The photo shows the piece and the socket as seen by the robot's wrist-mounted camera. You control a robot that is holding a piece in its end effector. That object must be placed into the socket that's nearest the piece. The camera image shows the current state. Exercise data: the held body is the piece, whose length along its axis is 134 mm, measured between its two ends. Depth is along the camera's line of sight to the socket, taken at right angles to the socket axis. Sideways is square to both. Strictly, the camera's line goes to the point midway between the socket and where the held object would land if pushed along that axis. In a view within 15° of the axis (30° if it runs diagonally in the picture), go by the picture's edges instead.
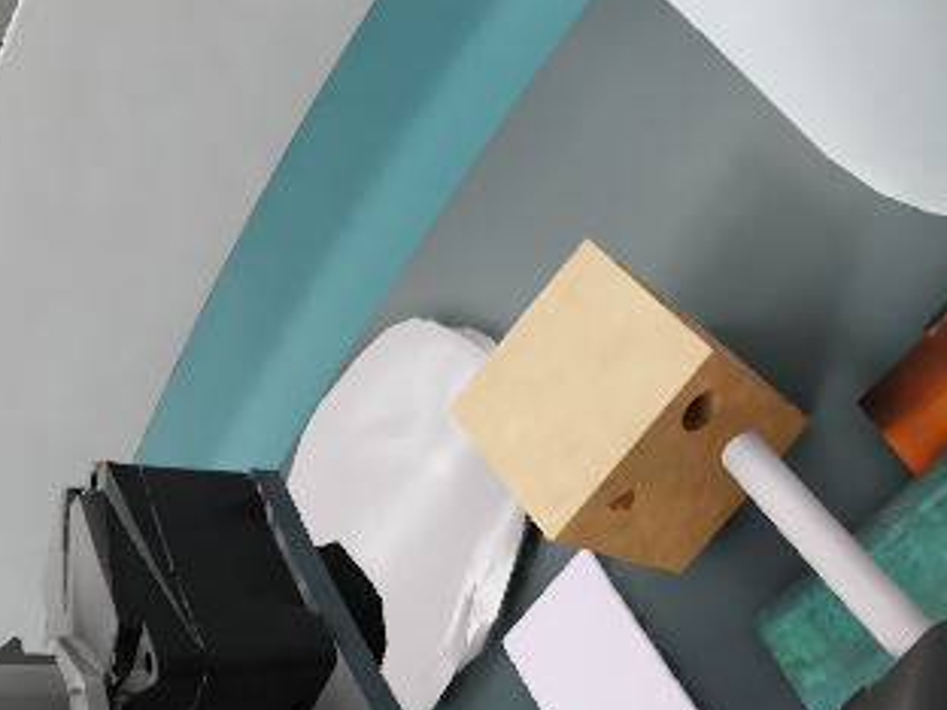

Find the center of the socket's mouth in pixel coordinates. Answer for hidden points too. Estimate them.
(702, 410)

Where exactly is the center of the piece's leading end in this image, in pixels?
(738, 447)

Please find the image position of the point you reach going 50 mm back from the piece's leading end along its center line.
(886, 611)

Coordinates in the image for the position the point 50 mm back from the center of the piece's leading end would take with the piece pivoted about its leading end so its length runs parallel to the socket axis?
(904, 596)

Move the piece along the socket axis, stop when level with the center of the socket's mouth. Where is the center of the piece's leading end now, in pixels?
(714, 424)

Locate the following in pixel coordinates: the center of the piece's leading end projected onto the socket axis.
(726, 433)

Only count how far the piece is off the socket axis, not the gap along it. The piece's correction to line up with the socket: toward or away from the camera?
Toward

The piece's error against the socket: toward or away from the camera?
Away

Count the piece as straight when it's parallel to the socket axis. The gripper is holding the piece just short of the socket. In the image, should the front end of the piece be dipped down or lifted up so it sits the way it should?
down

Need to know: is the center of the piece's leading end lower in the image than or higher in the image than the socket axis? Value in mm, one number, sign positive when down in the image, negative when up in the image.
0.4
